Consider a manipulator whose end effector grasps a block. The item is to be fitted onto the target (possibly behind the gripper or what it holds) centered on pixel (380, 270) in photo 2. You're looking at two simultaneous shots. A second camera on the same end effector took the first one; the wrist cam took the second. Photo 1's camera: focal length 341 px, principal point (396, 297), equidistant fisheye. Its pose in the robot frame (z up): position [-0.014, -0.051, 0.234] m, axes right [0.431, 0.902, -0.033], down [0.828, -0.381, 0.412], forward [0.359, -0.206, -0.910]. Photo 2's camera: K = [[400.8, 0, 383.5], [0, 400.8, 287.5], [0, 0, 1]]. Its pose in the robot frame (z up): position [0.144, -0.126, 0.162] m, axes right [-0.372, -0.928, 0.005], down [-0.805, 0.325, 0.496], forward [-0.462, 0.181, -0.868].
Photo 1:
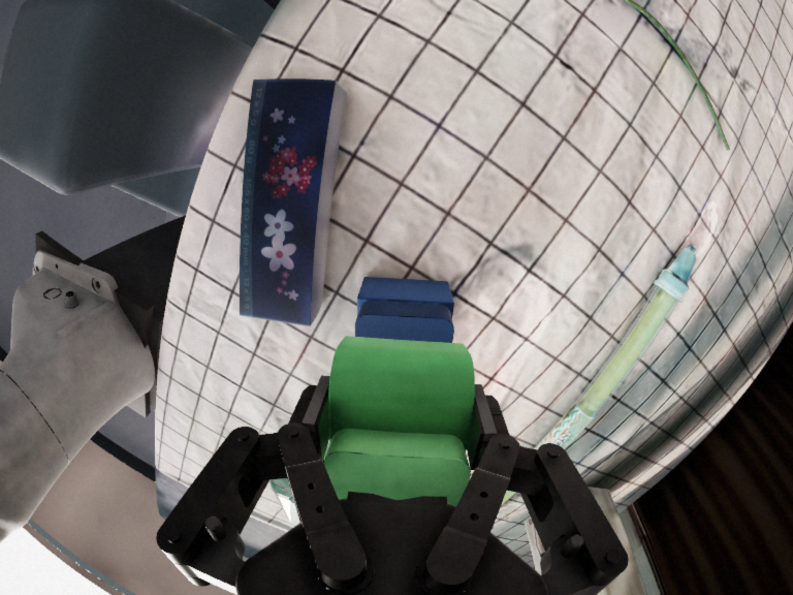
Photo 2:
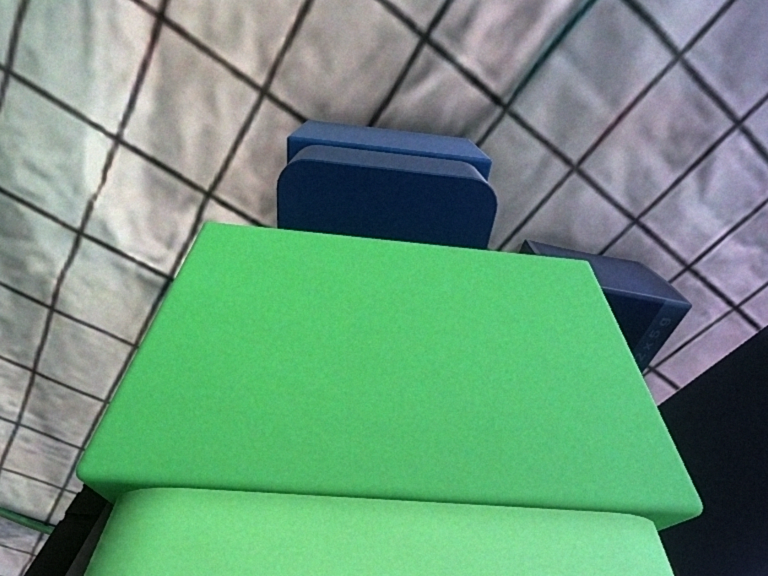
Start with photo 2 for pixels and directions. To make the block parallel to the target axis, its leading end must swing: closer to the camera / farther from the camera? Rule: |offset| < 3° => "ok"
farther
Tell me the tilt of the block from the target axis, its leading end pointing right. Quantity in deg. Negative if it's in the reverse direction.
1
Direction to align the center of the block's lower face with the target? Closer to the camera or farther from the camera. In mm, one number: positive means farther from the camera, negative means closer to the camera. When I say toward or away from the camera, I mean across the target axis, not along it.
-0.4
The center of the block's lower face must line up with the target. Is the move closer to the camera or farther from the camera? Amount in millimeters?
closer, 0.4 mm
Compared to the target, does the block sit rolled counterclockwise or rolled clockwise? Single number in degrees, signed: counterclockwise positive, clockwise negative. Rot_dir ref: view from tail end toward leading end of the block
0
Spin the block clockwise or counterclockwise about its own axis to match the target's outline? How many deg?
0°
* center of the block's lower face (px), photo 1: (400, 395)
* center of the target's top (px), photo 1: (402, 358)
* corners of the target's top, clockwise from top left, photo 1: (354, 312), (456, 318), (444, 396), (355, 391)
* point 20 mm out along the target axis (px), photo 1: (402, 377)
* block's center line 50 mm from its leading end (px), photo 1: (398, 443)
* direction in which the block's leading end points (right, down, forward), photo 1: [0.03, -0.12, 0.99]
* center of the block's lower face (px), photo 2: (381, 349)
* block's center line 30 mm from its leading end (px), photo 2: (376, 501)
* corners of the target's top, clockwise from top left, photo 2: (274, 153), (506, 180), (459, 358), (278, 343)
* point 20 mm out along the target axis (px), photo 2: (379, 307)
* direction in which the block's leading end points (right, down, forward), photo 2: [0.02, -0.73, 0.68]
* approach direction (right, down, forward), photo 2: [0.00, -0.50, 0.87]
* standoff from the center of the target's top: 36.3 mm
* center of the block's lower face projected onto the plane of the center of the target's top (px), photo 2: (381, 272)
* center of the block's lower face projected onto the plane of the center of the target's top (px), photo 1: (401, 357)
